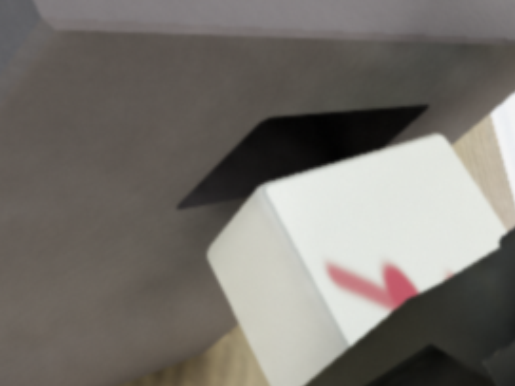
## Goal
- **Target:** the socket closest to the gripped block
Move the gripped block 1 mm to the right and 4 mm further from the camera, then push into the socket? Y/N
No. That move goes the wrong way. Twist the gripped block 13° clockwise, as seen from its rear end. Move the gripped block 1 mm to the right and 4 mm nearer to the camera. Then push it straight in.

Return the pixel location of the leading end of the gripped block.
(324, 183)

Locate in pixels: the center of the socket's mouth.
(313, 153)

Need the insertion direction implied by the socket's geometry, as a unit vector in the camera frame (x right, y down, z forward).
[-0.50, -0.78, 0.38]

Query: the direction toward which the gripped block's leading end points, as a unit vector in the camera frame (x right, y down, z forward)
[-0.52, -0.77, 0.36]

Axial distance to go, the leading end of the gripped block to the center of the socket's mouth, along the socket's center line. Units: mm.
3 mm

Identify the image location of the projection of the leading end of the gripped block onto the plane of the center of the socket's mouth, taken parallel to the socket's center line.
(312, 163)

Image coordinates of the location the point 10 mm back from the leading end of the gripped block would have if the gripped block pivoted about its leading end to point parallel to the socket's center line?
(367, 256)
